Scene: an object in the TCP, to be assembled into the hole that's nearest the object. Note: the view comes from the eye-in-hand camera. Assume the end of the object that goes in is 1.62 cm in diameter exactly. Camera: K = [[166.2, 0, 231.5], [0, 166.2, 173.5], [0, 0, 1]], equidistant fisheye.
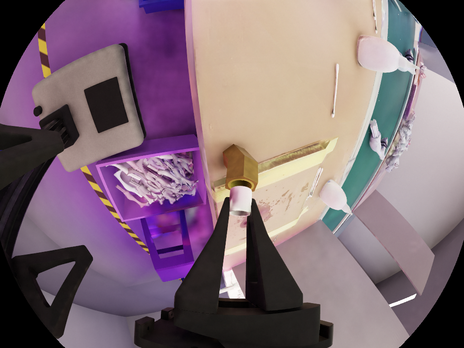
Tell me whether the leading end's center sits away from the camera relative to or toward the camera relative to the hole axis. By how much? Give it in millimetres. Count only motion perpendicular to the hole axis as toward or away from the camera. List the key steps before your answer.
Leading end at (240, 190), hole at (240, 185)
Gap along the axis ≈ 8.8 mm
Pushed straight in, it lands at (241, 180)
Its miss has a component of 5.6 px toward the camera
Scale that way ≈ 0.65 px/mm
Offset = 5.6 / 0.65 = 8.6 mm
=> Toward, 8.6 mm
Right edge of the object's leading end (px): (251, 191)
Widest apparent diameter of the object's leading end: 22 px
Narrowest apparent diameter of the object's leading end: 9 px
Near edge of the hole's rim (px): (241, 180)
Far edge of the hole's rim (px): (240, 190)
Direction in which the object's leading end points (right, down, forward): [0.07, -0.87, 0.49]
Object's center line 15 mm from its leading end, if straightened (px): (239, 209)
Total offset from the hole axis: 8.6 mm
